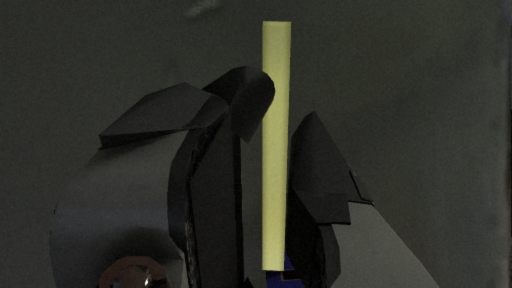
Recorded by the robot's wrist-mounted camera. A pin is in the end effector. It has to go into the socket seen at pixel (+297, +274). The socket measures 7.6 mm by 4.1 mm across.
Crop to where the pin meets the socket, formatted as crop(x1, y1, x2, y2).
crop(180, 98, 370, 288)
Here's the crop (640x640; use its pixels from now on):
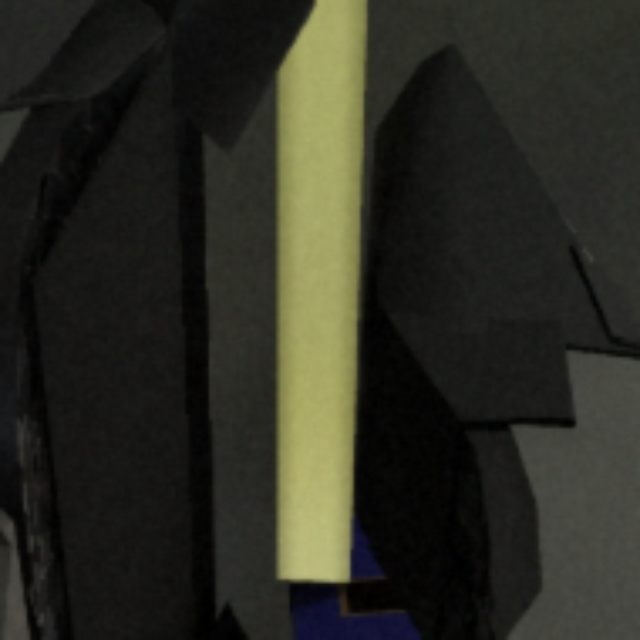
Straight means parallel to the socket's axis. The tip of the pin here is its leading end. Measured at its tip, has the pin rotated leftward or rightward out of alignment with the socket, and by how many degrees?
Leftward, 3°
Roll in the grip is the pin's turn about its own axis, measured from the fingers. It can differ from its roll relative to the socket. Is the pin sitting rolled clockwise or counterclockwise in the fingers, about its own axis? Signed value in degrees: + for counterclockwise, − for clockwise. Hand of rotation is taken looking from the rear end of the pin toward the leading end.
-2
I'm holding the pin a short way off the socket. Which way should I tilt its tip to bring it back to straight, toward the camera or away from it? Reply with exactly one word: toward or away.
toward
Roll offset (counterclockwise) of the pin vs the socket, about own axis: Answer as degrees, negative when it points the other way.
-5
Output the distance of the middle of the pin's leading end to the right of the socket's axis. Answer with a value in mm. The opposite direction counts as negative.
-6.2
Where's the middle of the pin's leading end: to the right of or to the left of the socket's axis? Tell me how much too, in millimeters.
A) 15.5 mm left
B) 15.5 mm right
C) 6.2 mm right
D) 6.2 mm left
D
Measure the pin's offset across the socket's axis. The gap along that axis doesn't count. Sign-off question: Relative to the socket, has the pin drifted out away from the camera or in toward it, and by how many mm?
Out away from the camera, 1.7 mm
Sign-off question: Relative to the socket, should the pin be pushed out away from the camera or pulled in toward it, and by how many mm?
In toward the camera, 1.7 mm
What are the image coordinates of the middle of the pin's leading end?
(314, 571)
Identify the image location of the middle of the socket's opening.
(397, 594)
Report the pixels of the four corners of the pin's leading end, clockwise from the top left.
(279, 560), (350, 563), (349, 582), (278, 579)
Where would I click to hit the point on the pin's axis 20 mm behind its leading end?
(317, 370)
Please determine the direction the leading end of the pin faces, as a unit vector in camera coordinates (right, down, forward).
[0.01, 0.82, 0.57]
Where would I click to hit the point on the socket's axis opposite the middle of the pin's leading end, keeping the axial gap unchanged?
(396, 581)
